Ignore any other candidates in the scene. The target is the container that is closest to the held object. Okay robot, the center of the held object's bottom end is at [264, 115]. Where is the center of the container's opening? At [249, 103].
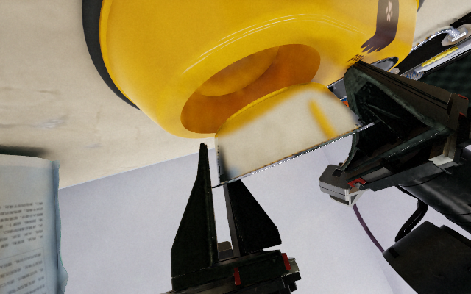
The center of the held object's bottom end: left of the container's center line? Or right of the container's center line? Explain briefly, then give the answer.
Leading end at [264, 115], container at [249, 103]
Gap along the axis ≈ 15.7 mm
Pushed straight in, it lands at [258, 101]
Its miss has a component of 9.0 px right
Scale that way ≈ 1.09 px/mm
Offset = 9.0 / 1.09 = 8.3 mm
Final answer: right
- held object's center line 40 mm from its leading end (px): [282, 155]
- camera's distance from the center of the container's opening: 15.2 cm
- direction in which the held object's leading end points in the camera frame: [-0.37, -0.91, 0.16]
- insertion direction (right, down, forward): [-0.37, -0.92, 0.16]
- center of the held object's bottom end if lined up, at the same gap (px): [256, 118]
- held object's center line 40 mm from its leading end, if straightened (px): [282, 155]
